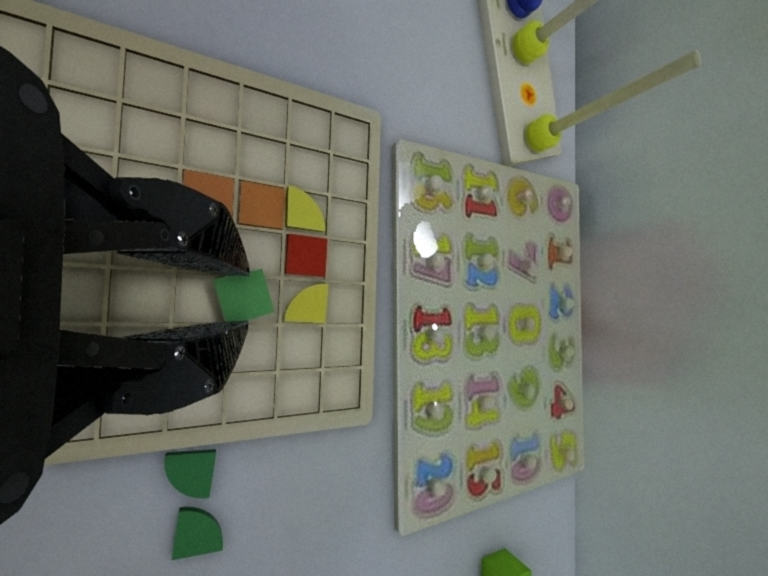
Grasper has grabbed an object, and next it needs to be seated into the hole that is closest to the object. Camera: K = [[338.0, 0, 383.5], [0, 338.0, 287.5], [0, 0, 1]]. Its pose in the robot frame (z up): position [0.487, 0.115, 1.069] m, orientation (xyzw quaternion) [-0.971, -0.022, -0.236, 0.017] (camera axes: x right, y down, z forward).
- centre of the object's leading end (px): (243, 296)
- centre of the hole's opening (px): (256, 300)
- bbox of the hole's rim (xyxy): [230, 276, 280, 323]
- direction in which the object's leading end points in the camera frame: [-0.55, 0.04, 0.83]
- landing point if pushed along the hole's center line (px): (241, 296)
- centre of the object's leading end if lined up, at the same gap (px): (259, 300)
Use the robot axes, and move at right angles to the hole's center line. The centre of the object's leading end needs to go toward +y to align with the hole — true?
no
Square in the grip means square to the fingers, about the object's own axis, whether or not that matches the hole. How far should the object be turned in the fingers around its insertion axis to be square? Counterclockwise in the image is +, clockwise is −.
-16°
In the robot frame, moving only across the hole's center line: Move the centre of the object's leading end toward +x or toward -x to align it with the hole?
+x
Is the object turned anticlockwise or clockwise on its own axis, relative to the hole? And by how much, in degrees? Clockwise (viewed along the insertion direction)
18° anticlockwise
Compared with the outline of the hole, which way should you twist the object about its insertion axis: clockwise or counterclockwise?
Twist it clockwise.
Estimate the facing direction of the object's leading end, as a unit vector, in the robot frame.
[-0.11, -0.02, -0.99]
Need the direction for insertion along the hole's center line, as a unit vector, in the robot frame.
[0.00, 0.00, -1.00]
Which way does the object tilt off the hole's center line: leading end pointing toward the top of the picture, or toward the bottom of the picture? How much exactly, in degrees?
Hard to tell from this view: probably between 17° up and 13° down. A closer look or another angle would help.
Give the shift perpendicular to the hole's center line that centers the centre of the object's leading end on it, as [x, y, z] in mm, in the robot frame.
[8.9, -2.1, 0.0]
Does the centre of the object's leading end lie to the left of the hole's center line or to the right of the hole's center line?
left
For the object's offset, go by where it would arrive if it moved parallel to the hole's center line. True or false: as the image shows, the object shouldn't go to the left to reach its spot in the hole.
True
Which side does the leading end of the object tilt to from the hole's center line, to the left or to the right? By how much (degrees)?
Hard to tell from this view: probably between 13° left and 16° right. A closer look or another angle would help.
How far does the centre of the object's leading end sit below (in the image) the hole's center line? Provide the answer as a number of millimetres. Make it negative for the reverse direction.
-2.5
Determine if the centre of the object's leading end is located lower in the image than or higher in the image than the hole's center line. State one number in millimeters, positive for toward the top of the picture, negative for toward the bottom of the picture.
2.5
